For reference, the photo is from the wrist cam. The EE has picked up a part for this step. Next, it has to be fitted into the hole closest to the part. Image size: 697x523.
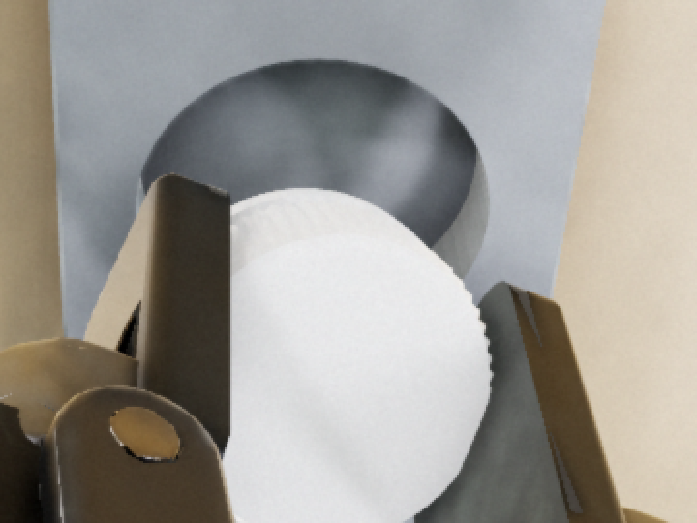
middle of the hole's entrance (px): (312, 215)
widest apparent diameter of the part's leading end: 312 px
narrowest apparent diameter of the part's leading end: 294 px
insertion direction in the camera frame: [0.00, -0.58, 0.81]
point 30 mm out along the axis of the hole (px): (328, 406)
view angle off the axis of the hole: 34 deg
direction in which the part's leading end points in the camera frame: [-0.15, -0.21, 0.97]
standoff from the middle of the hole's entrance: 11.7 mm
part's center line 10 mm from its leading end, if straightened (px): (302, 407)
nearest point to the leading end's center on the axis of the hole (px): (317, 283)
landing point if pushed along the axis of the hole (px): (293, 272)

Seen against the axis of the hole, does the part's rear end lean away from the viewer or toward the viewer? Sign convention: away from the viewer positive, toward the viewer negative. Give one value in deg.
-22

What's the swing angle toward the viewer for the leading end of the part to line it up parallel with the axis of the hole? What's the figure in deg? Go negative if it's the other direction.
22

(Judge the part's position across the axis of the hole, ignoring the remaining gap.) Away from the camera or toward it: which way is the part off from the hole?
away

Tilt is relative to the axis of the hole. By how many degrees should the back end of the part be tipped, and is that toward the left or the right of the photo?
11°, toward the left.

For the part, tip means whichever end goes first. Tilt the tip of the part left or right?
Right
